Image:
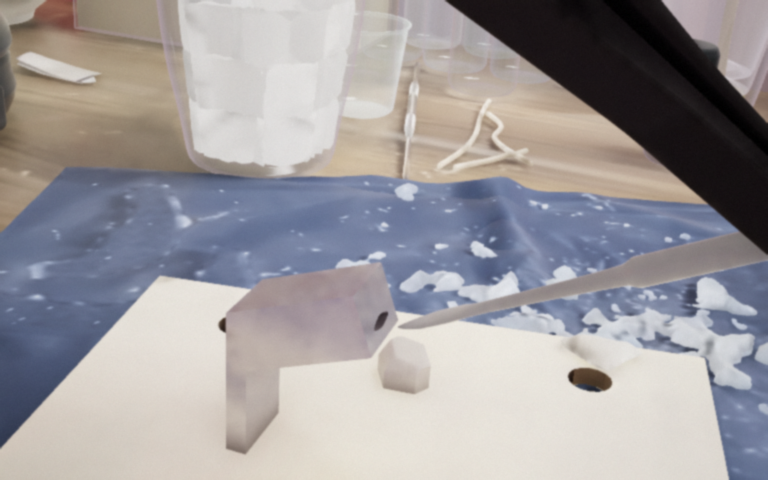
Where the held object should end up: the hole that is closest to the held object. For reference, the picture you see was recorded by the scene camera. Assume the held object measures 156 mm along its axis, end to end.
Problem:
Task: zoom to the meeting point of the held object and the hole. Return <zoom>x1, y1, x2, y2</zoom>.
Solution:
<zoom>320, 200, 530, 410</zoom>
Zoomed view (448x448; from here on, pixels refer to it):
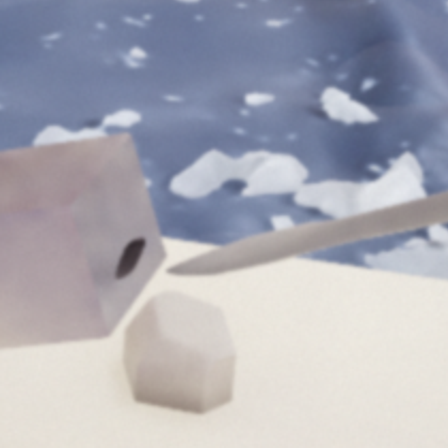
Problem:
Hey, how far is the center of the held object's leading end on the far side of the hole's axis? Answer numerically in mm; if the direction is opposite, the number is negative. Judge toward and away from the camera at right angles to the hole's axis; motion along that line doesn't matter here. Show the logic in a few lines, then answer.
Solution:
Leading end at (166, 270), hole at (130, 257)
Gap along the axis ≈ 3.2 mm
Pushed straight in, it lands at (135, 274)
Its miss has a component of 2.8 px further from the camera
Scale that way ≈ 4.44 px/mm
Offset = 2.8 / 4.44 = 0.6 mm
So: 0.6
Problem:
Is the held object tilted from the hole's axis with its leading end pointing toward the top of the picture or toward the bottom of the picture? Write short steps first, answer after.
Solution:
Leading end at (166, 270)
20 mm back along its center line: (350, 230)
If it were straight, that would be at (373, 246)
The difference has a component of 18.4 px toward the top of the picture
At about 11.51 px/mm, that's 18.4 / 11.51 = 1.6 mm
Its rear end leans asin(1.6 / 20) = 5° that way, so its leading end points toward the bottom of the picture
So: down
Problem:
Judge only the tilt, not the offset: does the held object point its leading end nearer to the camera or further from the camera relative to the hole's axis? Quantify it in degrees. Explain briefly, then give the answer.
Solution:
If it were straight, the held object would be seen about 67° from end-on
It's seen about 54° from end-on
Its rear end leans 67 - 54 = 13° nearer to the camera, so its leading end points further from the camera
So: further, 13 degrees
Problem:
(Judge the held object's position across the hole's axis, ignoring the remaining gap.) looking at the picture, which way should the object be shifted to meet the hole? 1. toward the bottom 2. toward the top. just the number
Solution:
2
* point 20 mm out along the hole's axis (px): (335, 232)
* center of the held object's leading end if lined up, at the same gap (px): (161, 253)
